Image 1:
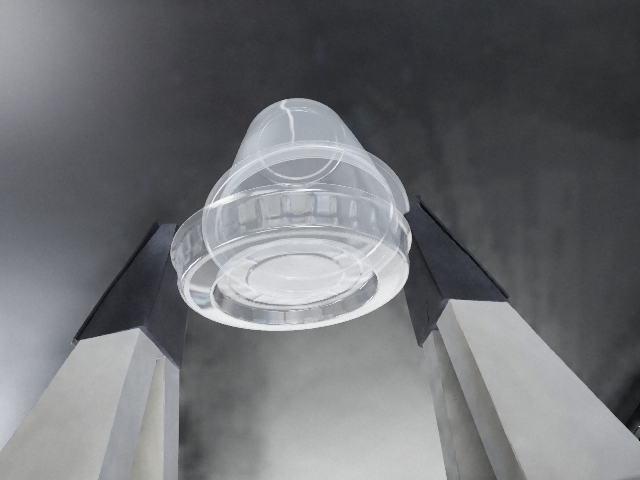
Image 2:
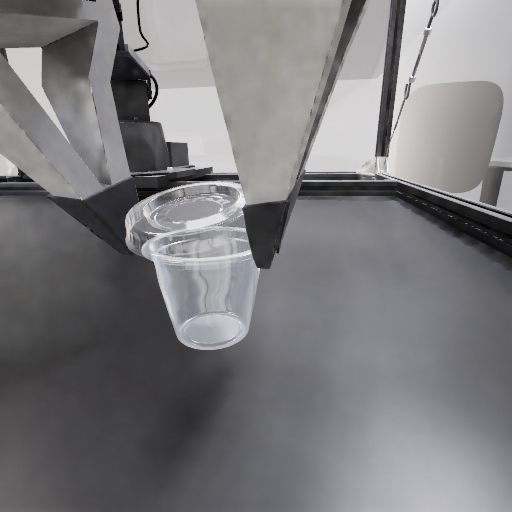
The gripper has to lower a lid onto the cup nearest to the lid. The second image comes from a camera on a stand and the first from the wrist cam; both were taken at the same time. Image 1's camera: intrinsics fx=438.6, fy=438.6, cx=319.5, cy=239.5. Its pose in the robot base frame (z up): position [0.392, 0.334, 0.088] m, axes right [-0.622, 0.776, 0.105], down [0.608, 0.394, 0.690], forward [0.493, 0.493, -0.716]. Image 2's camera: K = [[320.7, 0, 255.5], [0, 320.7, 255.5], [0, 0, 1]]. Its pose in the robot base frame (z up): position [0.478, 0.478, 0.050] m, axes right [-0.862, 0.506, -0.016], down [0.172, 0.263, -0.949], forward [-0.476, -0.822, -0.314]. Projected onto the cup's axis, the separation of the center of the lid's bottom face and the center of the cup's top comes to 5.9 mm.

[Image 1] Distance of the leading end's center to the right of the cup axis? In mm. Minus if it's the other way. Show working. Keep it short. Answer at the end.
Leading end at [293, 257], cup at [308, 234]
Gap along the axis ≈ 5.9 mm
Pushed straight on, it lands at [292, 237]
Its miss has a component of 16.4 px left
Scale that way ≈ 4.77 px/mm
Offset = 16.4 / 4.77 = 3.4 mm
So: -3.4
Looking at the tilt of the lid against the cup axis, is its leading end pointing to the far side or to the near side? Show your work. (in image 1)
Leading end at [293, 257]
10 mm back along its center line: [297, 303]
If it were straight, that would be at [297, 297]
The difference has a component of 8.2 px to the far side
At about 3.36 px/mm, that's 8.2 / 3.36 = 2.4 mm
Its rear end leans asin(2.4 / 10) = 14° that way, so its leading end points to the near side
So: near side
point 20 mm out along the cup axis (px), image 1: [318, 311]
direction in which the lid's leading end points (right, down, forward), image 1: [-0.10, -0.84, 0.53]
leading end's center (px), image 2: [196, 223]
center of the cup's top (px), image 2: [207, 240]
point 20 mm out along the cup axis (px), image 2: [203, 181]
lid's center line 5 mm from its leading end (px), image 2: [193, 209]
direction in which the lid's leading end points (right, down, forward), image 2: [0.11, 0.85, 0.52]
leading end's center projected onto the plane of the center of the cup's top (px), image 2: [198, 239]
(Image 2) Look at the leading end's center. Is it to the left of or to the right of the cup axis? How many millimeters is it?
3.2 mm left
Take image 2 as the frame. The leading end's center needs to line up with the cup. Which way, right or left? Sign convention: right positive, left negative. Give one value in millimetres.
3.2
